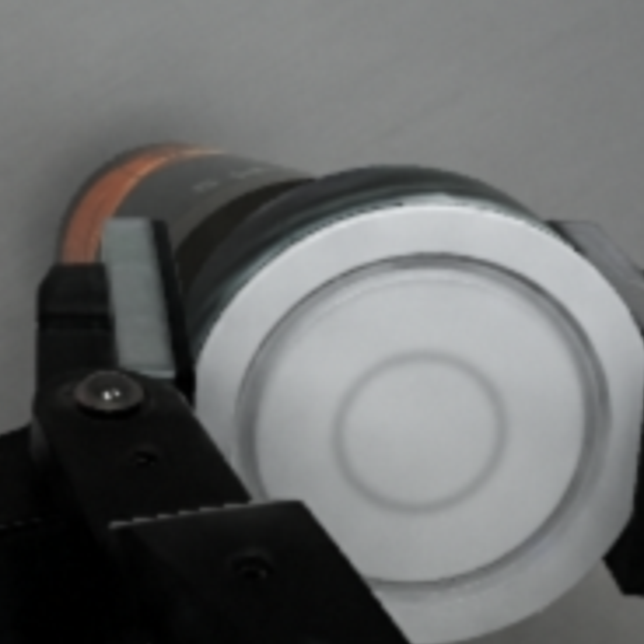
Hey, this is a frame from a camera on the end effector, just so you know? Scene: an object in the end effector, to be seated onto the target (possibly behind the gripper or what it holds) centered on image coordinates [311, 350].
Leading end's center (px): [384, 375]
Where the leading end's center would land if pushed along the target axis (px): [280, 311]

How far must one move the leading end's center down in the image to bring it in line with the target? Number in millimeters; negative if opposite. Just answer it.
+5

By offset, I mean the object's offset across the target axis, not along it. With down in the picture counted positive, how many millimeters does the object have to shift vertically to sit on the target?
5 mm

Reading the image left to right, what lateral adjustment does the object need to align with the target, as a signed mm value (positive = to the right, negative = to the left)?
+4 mm

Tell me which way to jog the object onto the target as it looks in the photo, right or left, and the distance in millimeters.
Right, 4 millimeters
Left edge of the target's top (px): [139, 353]

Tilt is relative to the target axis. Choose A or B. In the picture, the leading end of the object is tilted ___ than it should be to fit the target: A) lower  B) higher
B
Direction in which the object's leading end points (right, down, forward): [0.00, -0.22, 0.98]

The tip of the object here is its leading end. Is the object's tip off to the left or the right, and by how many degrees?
The right, 5°

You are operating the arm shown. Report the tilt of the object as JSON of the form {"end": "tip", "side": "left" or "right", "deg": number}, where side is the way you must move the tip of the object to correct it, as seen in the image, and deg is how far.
{"end": "tip", "side": "left", "deg": 5}
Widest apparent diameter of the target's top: 345 px
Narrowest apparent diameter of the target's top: 332 px
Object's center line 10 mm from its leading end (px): [411, 420]
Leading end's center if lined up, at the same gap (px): [422, 424]
